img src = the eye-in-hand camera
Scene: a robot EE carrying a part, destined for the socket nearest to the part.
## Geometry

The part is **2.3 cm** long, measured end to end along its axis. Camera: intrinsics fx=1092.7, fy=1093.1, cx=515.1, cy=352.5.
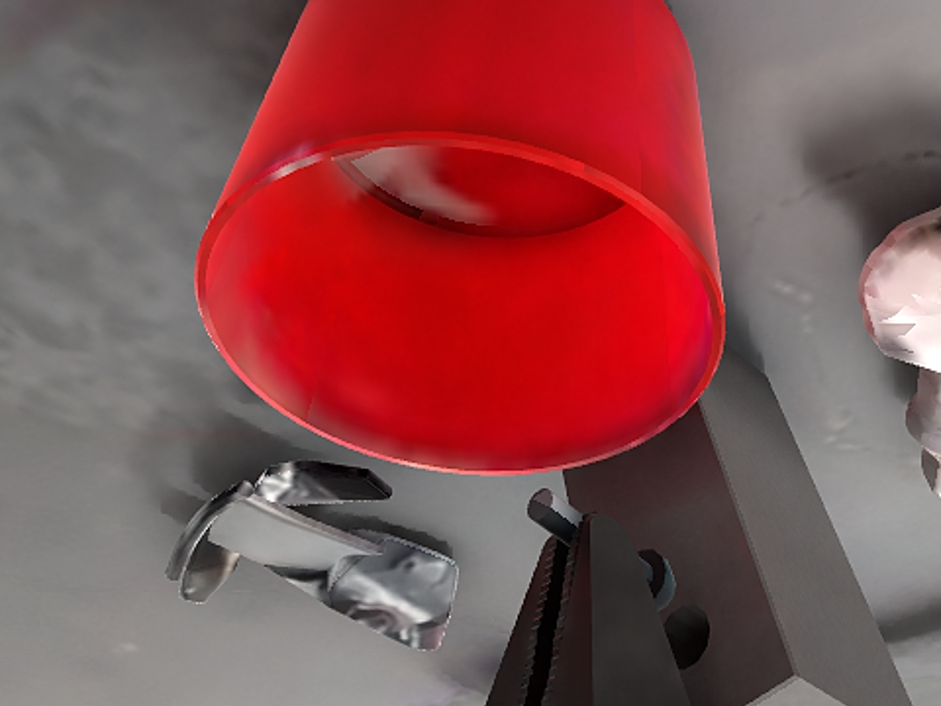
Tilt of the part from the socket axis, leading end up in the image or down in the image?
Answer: down
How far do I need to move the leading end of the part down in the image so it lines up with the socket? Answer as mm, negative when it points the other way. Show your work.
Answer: Leading end at (660, 592), socket at (683, 636)
Gap along the axis ≈ 6.8 mm
Pushed straight in, it lands at (697, 614)
Its miss has a component of 25.8 px up in the image
Scale that way ≈ 8.33 px/mm
Offset = 25.8 / 8.33 = 3.1 mm
=> 3.1
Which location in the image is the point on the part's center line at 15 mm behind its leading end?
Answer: (578, 531)
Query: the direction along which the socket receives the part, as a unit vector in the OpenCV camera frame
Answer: [0.72, 0.50, 0.49]
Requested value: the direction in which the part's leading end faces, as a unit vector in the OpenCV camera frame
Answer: [0.68, 0.56, 0.48]
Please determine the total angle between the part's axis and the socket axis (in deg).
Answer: 4
